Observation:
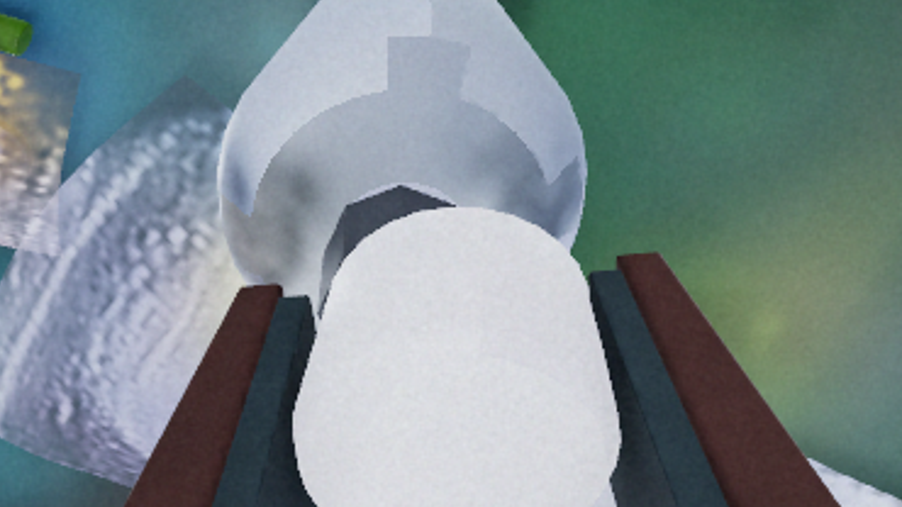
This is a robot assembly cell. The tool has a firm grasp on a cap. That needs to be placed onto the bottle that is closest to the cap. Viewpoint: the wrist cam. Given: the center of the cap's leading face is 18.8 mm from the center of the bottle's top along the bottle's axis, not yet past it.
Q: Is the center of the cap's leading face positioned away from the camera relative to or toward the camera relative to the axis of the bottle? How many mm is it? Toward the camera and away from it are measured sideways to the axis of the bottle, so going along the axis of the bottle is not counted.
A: 12 mm toward

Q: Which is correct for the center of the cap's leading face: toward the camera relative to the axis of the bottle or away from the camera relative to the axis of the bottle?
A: toward

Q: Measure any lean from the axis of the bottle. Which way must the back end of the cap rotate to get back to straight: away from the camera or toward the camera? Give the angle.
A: Toward the camera, 5°

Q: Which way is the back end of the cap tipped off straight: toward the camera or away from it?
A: The back end is tipped away from the camera.

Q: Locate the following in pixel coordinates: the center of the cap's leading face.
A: [458, 317]

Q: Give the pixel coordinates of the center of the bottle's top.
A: [405, 311]

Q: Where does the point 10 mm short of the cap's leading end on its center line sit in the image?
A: [462, 392]

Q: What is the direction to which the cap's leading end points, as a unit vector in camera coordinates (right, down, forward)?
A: [0.02, -0.41, 0.91]

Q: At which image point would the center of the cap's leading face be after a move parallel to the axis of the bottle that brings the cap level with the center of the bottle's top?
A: [440, 229]
